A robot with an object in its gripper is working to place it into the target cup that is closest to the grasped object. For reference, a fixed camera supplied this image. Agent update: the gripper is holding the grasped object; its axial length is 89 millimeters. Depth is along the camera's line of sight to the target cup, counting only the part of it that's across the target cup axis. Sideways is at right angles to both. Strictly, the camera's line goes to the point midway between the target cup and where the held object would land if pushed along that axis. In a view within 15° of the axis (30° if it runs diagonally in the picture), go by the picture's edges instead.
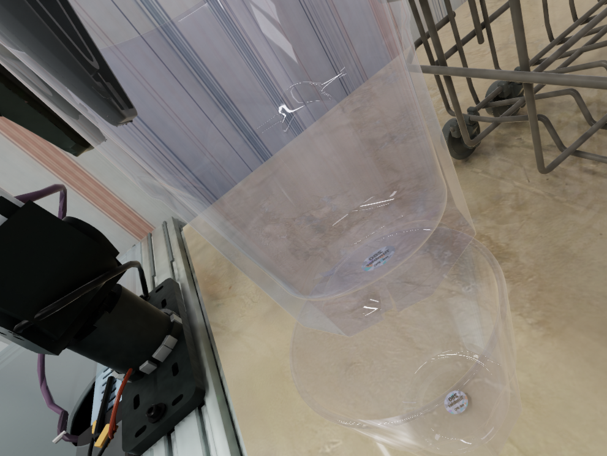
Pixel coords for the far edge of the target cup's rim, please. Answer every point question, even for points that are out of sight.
(350, 255)

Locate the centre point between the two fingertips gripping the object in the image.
(114, 135)

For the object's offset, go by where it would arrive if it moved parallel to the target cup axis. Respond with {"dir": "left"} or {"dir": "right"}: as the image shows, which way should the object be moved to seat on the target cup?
{"dir": "left"}

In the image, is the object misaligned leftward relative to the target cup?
No

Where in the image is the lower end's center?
(383, 265)

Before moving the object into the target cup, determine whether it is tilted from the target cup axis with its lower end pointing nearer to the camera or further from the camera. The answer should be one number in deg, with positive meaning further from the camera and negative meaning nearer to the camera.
-14.7

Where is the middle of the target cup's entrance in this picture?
(386, 309)

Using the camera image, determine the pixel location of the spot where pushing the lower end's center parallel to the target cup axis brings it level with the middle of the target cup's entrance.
(402, 294)

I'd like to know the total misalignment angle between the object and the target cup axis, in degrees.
14.7 deg
